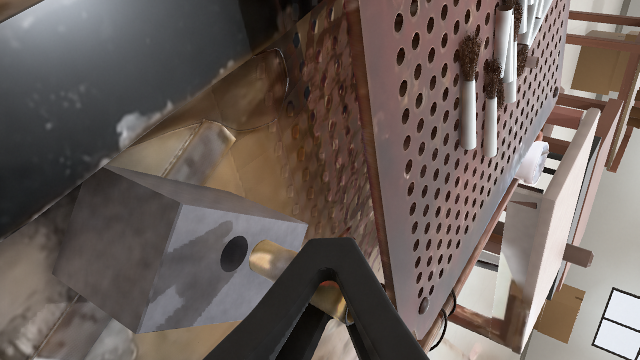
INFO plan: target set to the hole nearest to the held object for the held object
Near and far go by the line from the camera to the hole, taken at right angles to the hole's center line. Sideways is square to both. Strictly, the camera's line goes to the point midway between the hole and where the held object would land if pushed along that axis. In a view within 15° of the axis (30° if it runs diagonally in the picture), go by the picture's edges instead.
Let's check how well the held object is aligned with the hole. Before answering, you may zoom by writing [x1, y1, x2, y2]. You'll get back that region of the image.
[170, 160, 360, 350]
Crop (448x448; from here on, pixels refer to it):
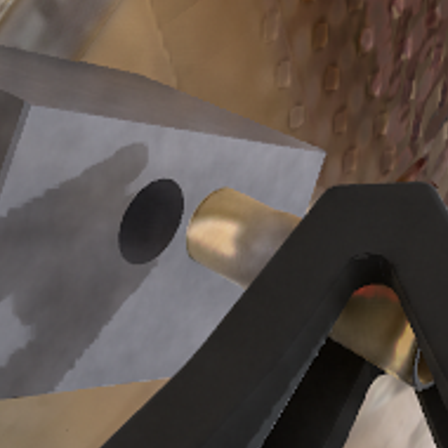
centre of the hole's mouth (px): (152, 221)
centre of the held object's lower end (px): (210, 223)
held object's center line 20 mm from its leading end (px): (325, 281)
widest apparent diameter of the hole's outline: 93 px
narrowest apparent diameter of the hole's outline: 55 px
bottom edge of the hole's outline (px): (130, 263)
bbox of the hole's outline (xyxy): [118, 178, 183, 264]
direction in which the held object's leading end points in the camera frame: [-0.81, -0.30, 0.51]
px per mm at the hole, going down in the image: 7.3
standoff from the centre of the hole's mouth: 7.9 mm
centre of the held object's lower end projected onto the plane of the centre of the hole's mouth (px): (169, 203)
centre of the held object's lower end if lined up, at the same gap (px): (193, 242)
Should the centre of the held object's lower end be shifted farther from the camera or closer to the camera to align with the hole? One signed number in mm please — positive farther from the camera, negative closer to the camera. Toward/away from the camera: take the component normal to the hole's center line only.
-1.6
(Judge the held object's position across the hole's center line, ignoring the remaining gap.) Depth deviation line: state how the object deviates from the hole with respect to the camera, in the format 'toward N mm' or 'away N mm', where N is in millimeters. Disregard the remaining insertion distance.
away 1.6 mm
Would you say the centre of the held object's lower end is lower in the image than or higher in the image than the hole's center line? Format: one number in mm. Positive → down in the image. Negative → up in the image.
-3.3
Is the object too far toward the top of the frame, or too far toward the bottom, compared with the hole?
Too far toward the top
